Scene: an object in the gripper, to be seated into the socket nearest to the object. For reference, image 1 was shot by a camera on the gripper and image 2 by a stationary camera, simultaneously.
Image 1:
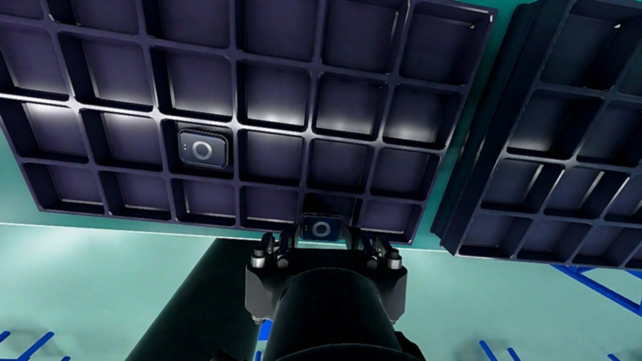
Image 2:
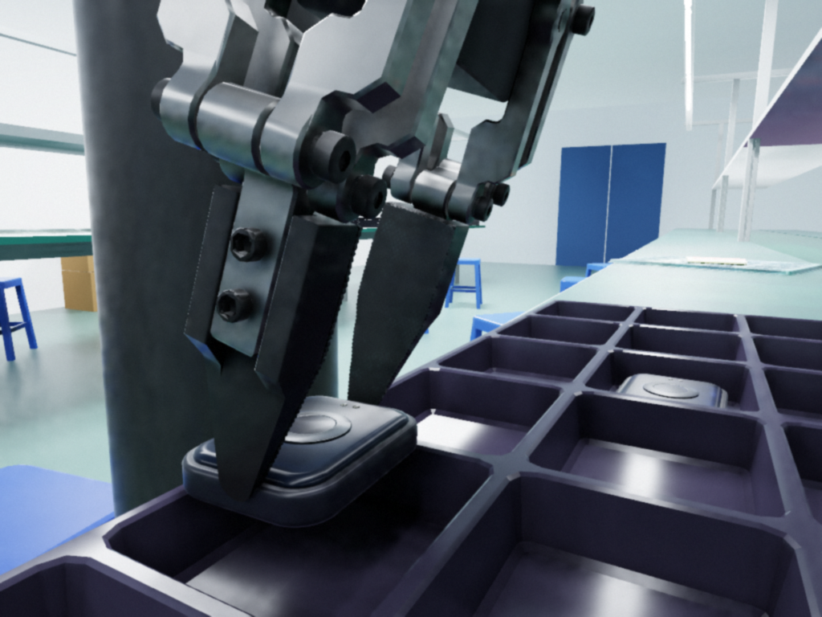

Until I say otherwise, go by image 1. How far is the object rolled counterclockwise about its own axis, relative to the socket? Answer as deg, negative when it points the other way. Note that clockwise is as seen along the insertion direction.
2
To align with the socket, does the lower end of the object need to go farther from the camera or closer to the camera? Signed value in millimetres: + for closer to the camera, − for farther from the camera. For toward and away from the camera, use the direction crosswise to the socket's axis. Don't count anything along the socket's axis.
9
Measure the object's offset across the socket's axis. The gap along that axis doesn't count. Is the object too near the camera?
No
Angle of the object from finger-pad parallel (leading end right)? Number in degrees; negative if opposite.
0
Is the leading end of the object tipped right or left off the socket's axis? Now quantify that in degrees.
0 degrees
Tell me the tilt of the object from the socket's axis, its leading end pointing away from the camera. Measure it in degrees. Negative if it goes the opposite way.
0
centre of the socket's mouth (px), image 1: (330, 216)
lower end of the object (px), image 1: (321, 224)
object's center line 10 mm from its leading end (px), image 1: (321, 229)
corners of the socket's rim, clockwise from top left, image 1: (304, 191), (364, 198), (354, 238), (299, 233)
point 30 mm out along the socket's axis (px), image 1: (332, 232)
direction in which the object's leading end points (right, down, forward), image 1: [-0.02, -0.37, 0.93]
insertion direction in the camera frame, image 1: [-0.03, -0.37, 0.93]
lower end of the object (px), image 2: (310, 466)
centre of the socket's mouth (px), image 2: (323, 496)
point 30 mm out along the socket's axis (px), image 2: (321, 362)
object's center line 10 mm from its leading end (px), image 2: (309, 426)
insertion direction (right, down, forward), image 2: [-0.01, 0.99, 0.16]
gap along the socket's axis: 0 mm
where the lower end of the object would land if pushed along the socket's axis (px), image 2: (310, 467)
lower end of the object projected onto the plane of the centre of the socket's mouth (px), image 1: (321, 223)
